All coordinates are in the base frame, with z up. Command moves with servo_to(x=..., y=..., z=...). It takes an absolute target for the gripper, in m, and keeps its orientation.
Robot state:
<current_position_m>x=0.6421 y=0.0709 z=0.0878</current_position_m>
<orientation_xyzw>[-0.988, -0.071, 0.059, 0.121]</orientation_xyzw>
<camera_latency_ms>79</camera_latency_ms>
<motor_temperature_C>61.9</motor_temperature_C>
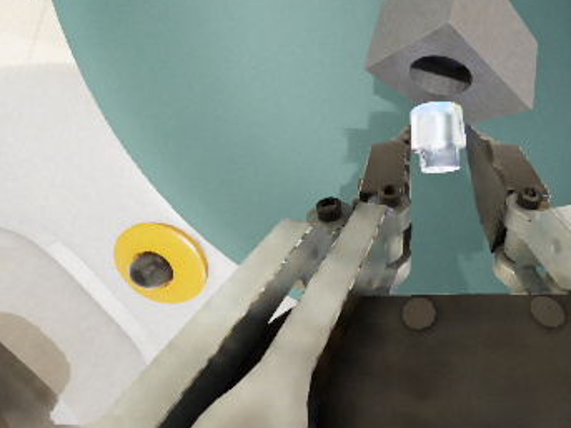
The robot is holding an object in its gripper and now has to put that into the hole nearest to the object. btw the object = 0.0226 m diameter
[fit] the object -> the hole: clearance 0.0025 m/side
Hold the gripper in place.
servo_to(x=0.6421, y=0.0709, z=0.0878)
